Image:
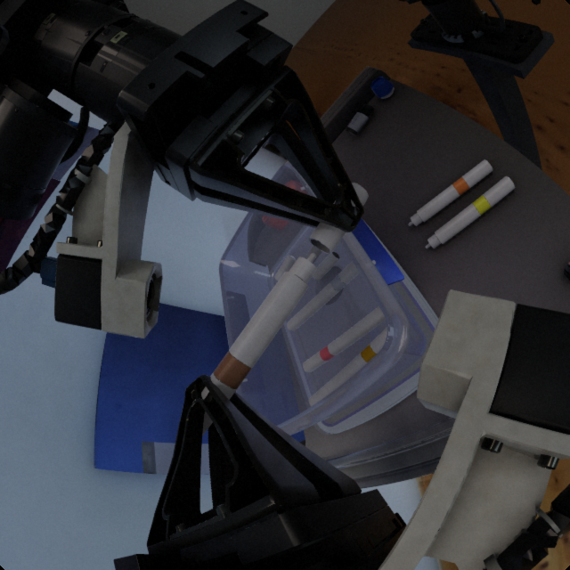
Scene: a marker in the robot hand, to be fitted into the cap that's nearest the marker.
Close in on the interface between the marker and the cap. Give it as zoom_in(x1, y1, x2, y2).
zoom_in(240, 210, 350, 320)
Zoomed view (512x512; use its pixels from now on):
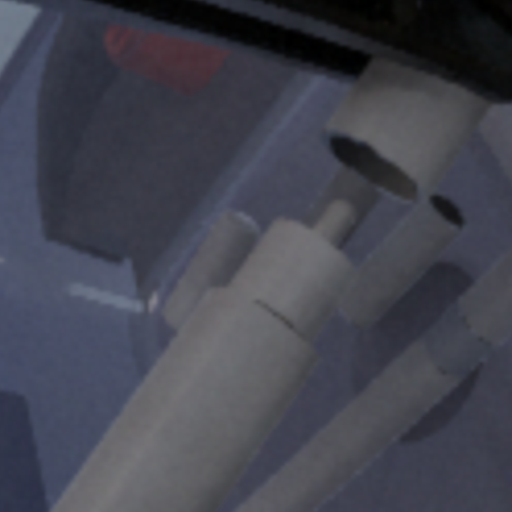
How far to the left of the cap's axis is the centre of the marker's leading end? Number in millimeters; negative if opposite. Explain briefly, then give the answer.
Leading end at (348, 202), cap at (373, 168)
Gap along the axis ≈ 4.5 mm
Pushed straight in, it lands at (372, 167)
Its miss has a component of 0.6 px to the left
Scale that way ≈ 9.67 px/mm
Offset = 0.6 / 9.67 = 0.1 mm
Answer: 0.1
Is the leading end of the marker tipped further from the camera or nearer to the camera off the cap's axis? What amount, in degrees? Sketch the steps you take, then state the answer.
If it were straight, the marker would be seen about 77° from end-on
It's seen about 71° from end-on
Its back end leans 77 - 71 = 6° nearer to the camera, so its leading end points further from the camera
Answer: further, 6°
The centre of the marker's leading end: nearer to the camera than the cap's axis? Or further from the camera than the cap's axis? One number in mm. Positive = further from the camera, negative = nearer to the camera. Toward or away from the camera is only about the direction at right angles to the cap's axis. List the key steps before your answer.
Leading end at (348, 202), cap at (373, 168)
Gap along the axis ≈ 4.5 mm
Pushed straight in, it lands at (372, 167)
Its miss has a component of 0.0 px further from the camera
Scale that way ≈ 2.42 px/mm
Offset = 0.0 / 2.42 = 0.0 mm
Answer: 0.0
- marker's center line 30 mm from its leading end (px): (181, 442)
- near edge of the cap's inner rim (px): (381, 156)
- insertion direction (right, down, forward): [0.57, -0.82, 0.06]
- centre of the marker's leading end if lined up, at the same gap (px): (349, 203)
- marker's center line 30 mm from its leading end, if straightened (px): (182, 445)
